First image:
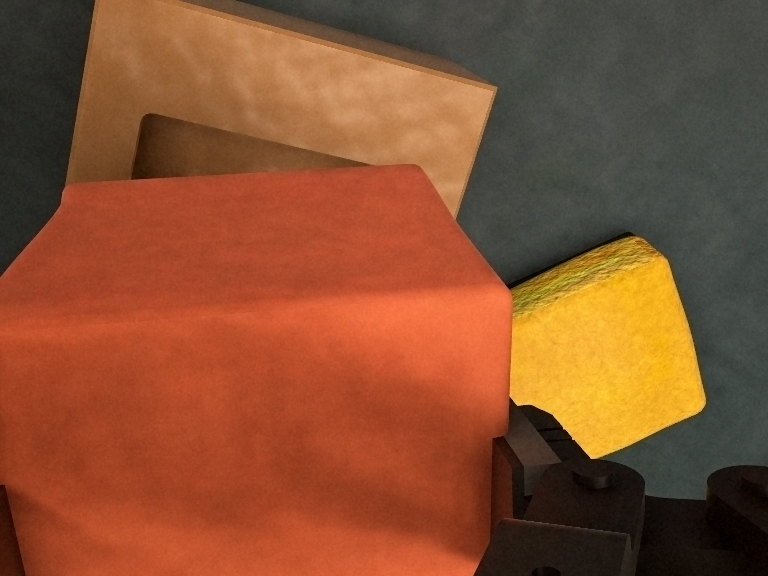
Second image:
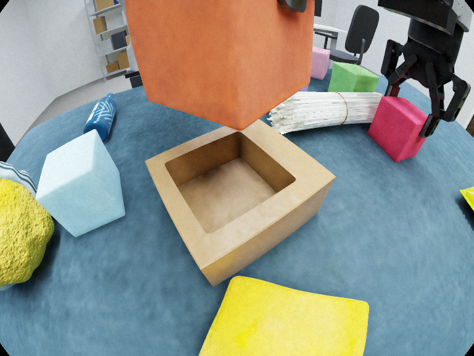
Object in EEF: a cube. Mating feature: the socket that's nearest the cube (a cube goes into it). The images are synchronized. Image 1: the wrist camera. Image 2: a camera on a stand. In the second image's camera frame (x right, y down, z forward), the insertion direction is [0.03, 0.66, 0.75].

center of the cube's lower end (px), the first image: [260, 331]
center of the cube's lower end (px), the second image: [230, 89]
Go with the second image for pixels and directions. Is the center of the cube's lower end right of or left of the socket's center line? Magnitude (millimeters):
6.0 mm right
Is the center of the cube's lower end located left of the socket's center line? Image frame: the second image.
no
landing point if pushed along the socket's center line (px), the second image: [233, 163]
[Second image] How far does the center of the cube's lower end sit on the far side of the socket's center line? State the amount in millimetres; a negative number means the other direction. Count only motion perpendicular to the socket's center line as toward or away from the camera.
7.4
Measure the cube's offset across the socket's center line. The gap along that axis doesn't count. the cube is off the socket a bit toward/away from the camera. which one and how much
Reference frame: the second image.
away, 7.4 mm
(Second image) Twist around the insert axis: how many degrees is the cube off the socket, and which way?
17°, counterclockwise
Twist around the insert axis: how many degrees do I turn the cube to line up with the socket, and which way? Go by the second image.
17°, clockwise
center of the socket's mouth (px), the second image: [226, 170]
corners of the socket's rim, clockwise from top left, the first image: [140, 110], [414, 174], [345, 405], [92, 366]
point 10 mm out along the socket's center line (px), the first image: [254, 284]
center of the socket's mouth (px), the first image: [252, 271]
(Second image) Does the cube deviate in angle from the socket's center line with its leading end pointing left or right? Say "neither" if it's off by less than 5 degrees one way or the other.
neither
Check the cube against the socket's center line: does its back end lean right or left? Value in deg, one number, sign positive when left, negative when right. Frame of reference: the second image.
2
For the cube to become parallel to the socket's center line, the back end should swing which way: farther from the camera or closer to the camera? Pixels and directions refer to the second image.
closer
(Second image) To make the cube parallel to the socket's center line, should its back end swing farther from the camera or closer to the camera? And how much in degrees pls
3 degrees closer
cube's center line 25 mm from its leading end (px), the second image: [226, 46]
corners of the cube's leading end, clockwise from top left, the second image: [147, 102], [224, 69], [309, 85], [241, 134]
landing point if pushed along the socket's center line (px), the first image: [246, 239]
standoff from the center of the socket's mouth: 59.5 mm
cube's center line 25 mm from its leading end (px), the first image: [261, 387]
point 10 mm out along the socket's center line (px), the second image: [225, 161]
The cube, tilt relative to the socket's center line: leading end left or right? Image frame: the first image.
right
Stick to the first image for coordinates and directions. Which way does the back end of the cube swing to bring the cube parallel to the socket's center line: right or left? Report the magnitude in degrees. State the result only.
3 degrees right
